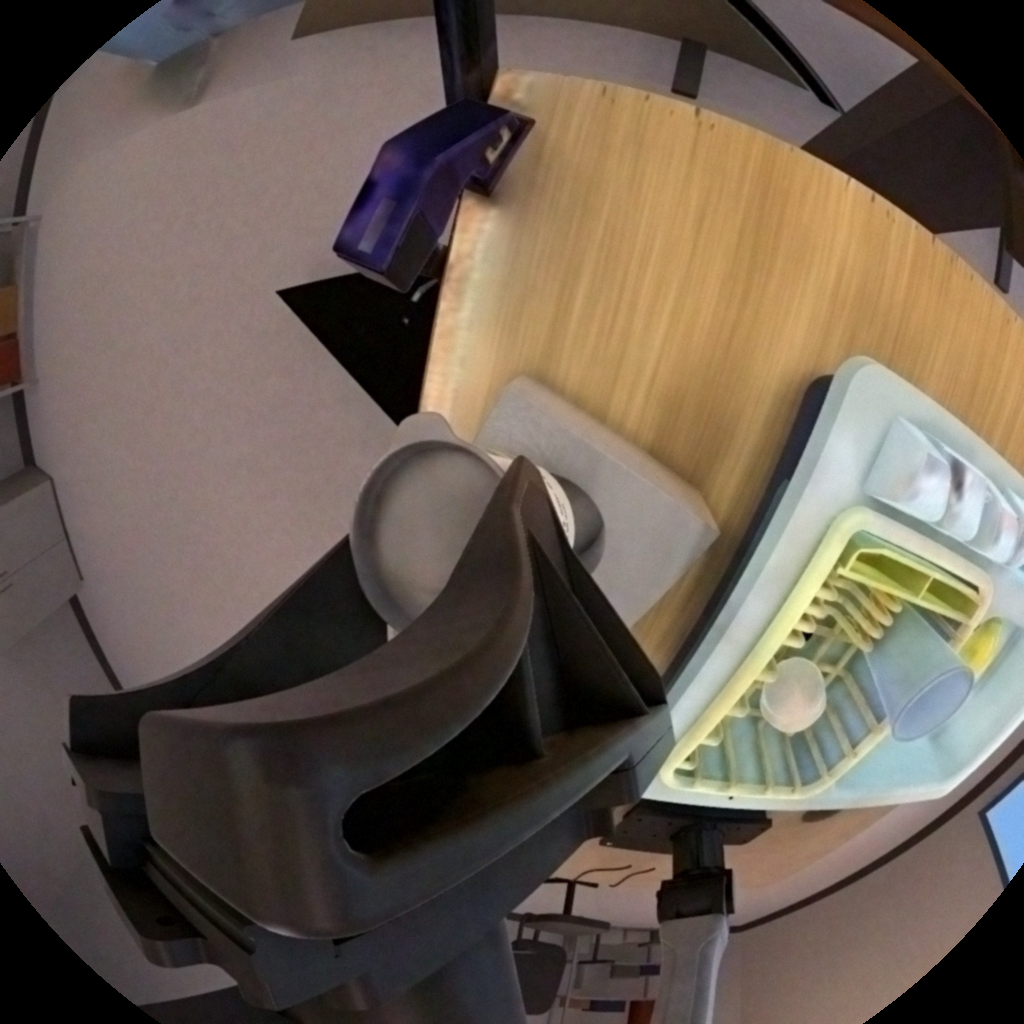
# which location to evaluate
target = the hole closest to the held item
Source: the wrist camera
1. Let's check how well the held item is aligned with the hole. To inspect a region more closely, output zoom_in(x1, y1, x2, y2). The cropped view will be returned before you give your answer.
zoom_in(340, 350, 700, 710)
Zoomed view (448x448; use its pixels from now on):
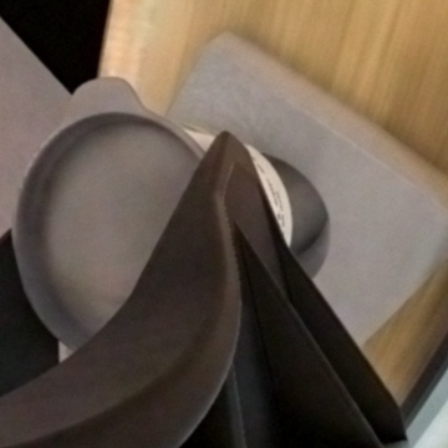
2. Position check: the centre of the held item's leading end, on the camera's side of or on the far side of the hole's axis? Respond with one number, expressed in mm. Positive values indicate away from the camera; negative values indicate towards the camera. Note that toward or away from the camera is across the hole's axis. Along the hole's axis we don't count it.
-6.8
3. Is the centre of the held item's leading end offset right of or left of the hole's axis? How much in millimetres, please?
left, 13.8 mm
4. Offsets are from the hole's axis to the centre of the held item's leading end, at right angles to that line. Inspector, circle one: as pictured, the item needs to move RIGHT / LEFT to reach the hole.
Right
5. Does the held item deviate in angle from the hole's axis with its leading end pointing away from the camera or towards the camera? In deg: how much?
away, 17°
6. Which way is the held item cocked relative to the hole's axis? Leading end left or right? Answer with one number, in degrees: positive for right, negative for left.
18
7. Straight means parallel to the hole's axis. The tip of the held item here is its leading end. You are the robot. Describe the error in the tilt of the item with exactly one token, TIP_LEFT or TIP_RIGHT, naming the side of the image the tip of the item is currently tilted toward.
TIP_RIGHT
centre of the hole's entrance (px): (242, 233)
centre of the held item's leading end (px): (203, 223)
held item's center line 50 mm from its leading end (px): (121, 238)
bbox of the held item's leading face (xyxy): [126, 132, 291, 312]
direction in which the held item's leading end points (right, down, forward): [0.38, -0.04, 0.92]
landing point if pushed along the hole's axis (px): (212, 203)
